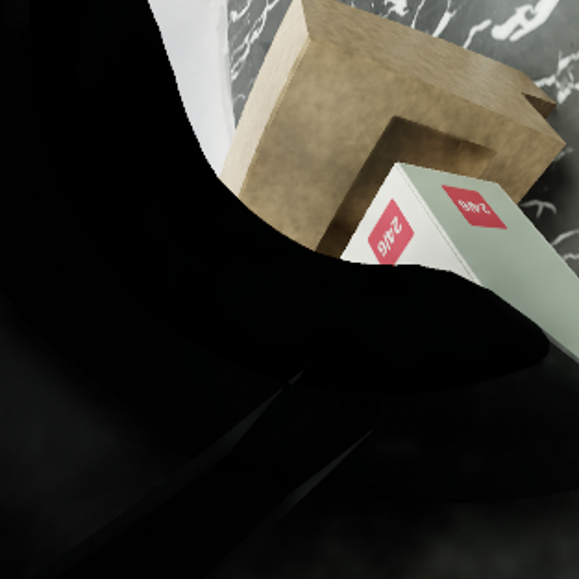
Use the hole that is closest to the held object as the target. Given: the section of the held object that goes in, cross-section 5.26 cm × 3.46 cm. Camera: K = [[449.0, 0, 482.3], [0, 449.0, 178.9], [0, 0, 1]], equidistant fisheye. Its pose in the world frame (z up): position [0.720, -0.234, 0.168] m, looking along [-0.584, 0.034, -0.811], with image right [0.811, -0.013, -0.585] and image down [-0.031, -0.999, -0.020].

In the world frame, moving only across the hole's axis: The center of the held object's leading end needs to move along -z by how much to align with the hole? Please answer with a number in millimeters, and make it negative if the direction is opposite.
2.7
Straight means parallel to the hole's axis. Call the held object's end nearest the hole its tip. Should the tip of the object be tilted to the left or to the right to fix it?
The tip should be tilted to the right.
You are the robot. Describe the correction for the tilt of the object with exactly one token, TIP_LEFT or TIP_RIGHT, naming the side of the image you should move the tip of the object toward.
TIP_RIGHT
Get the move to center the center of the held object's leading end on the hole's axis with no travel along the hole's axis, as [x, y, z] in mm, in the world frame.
[2.8, 1.7, -2.7]
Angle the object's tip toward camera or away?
away
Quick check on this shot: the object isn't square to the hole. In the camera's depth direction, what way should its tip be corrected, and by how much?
Away from the camera, 2°
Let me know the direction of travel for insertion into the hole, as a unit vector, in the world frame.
[-0.69, 0.67, -0.28]
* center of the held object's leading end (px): (401, 249)
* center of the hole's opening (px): (400, 207)
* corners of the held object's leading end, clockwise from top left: (395, 159), (497, 182), (406, 309), (309, 313)
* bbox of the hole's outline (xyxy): [309, 114, 498, 272]
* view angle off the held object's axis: 55°
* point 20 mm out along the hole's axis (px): (423, 260)
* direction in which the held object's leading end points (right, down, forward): [-0.52, -0.62, 0.59]
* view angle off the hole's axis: 48°
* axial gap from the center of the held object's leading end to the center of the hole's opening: 13.9 mm
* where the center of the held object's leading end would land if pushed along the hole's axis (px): (387, 213)
